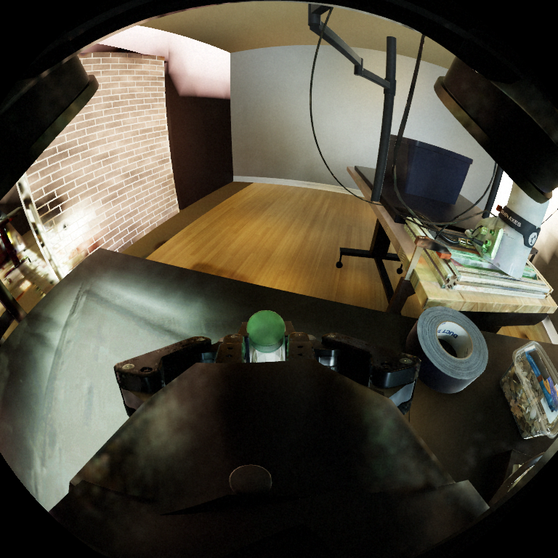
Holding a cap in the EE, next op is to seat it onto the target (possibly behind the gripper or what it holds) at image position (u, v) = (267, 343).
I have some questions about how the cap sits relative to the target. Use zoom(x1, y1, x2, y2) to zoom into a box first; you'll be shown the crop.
zoom(230, 270, 330, 370)
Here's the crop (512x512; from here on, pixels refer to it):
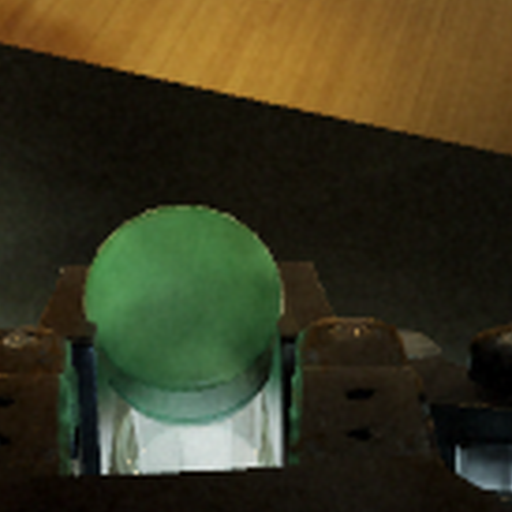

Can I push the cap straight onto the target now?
Not yet. Tilt the cap's back end 20° further from the camera, pivoting on its lower end. Then guide it straight on.

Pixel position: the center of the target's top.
(191, 374)

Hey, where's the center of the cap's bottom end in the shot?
(188, 344)

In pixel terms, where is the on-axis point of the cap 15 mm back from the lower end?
(185, 312)

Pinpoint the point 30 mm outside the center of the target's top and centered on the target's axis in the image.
(183, 241)

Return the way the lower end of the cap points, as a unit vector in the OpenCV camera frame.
[-0.02, 0.51, 0.86]

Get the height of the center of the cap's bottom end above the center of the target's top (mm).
5.5

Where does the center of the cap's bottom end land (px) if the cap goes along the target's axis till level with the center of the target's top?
(189, 365)
